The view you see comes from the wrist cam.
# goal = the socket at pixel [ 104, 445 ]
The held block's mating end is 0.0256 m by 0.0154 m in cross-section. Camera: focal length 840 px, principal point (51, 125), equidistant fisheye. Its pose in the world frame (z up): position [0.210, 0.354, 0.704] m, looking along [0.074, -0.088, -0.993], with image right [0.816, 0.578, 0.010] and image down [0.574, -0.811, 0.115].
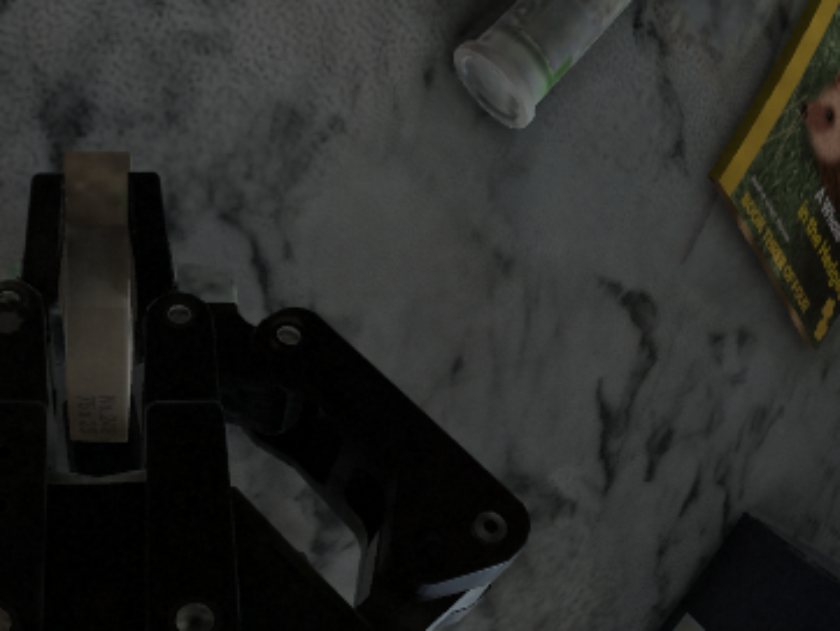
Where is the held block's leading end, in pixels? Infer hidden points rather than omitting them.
(101, 404)
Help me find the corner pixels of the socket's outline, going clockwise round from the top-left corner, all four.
(68, 408), (128, 401), (142, 483), (78, 491)
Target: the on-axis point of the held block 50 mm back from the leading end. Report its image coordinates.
(90, 274)
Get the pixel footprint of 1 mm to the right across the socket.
3.8
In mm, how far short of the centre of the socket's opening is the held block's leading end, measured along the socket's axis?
3.5 mm
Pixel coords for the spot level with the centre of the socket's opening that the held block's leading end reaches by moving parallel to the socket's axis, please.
(102, 412)
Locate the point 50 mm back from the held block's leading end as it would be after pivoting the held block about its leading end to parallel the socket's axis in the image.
(92, 277)
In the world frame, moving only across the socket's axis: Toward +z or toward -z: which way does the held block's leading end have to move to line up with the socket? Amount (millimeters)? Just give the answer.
+z, 9.4 mm
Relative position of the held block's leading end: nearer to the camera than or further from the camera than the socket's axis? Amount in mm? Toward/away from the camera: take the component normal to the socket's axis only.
Further, 10.7 mm
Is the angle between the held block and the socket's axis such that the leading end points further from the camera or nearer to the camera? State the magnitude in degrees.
Nearer, 1°
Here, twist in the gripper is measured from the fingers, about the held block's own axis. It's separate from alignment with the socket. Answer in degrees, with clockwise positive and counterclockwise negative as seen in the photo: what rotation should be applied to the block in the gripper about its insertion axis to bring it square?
-4°
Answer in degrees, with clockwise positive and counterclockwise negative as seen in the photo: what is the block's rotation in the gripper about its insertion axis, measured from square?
+4°
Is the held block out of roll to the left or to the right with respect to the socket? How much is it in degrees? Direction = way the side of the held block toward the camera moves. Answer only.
Left, 10°
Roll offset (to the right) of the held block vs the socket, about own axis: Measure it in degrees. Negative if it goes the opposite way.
-10
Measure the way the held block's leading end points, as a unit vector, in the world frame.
[0.59, -0.66, -0.47]
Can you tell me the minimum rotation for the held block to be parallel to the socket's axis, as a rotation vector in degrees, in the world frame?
[1, 1, 0]
